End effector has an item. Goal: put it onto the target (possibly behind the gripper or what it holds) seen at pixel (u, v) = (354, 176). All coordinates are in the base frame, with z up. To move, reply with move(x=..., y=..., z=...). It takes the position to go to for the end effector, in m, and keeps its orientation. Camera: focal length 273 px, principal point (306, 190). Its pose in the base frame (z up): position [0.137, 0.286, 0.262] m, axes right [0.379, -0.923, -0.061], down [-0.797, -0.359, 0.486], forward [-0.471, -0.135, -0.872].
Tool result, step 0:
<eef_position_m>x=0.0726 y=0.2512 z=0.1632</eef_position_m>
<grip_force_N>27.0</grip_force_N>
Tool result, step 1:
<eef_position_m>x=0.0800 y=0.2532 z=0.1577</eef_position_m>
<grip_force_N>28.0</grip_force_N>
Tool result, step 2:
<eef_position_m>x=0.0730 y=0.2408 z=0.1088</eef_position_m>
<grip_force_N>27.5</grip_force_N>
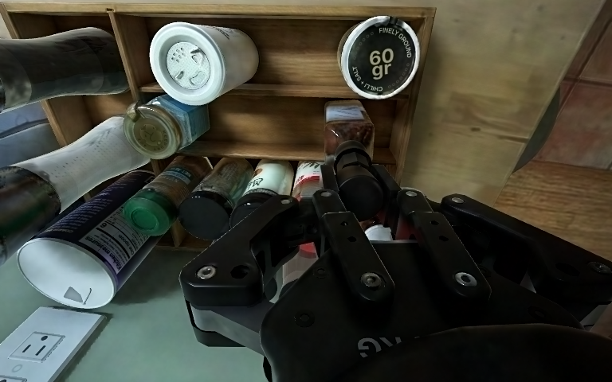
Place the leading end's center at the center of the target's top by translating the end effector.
move(x=0.0744, y=0.2388, z=0.0967)
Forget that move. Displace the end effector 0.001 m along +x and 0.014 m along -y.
move(x=0.0740, y=0.2268, z=0.1088)
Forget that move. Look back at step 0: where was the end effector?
x=0.0726 y=0.2512 z=0.1632
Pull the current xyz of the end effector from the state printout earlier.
x=0.0730 y=0.2408 z=0.1088
